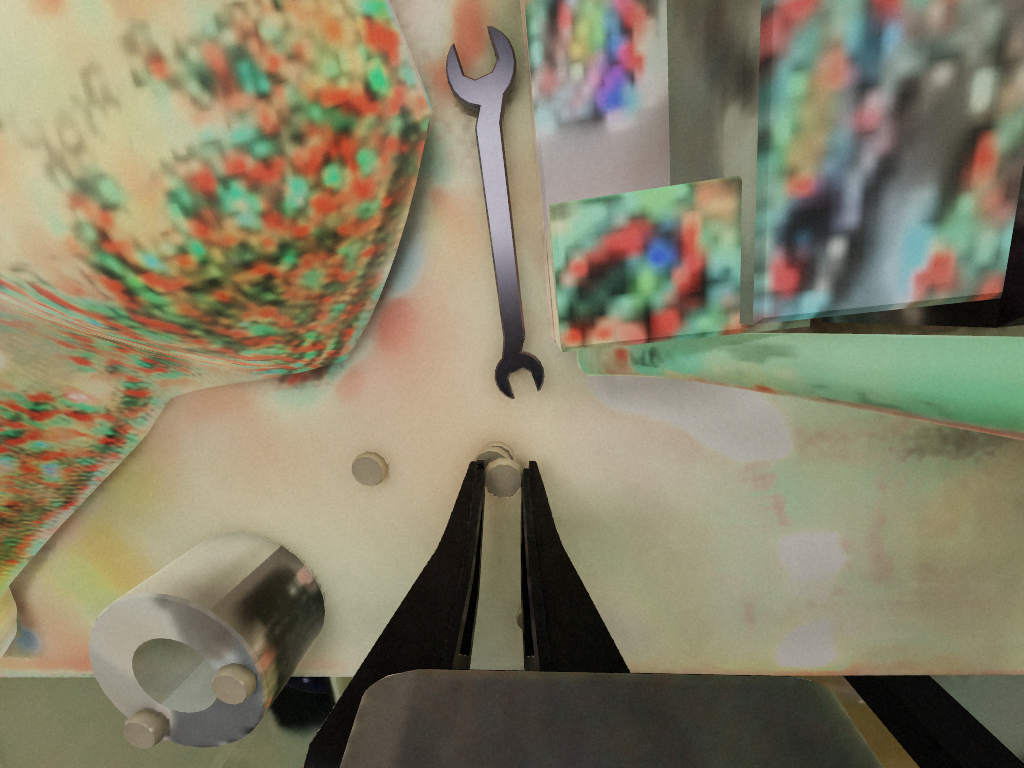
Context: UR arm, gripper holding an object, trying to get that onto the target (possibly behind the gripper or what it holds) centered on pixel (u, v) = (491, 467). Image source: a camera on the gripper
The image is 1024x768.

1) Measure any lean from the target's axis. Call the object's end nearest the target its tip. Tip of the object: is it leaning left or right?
Left.
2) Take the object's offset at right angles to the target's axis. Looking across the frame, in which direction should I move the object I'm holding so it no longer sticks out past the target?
To the left.
